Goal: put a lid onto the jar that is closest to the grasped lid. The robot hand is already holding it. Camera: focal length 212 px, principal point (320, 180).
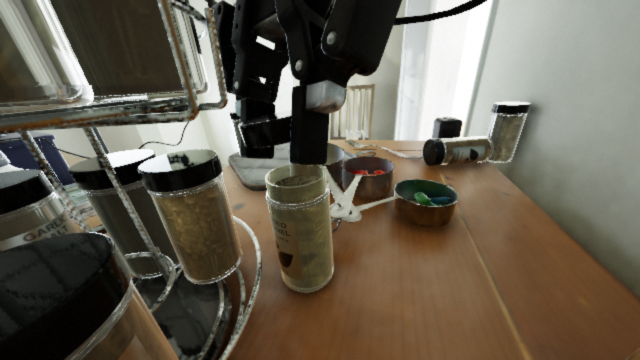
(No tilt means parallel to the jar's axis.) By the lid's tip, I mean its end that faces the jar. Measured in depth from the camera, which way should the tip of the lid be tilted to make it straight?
Away from the camera
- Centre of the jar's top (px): (295, 173)
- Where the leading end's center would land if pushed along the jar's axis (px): (288, 175)
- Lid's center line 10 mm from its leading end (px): (278, 119)
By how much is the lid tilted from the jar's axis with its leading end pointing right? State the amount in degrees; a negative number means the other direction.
7
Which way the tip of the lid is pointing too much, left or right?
It points too much to the right.
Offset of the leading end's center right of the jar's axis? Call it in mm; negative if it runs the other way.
-5
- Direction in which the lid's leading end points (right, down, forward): [0.19, 0.90, 0.39]
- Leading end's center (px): (282, 136)
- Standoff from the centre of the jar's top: 26 mm
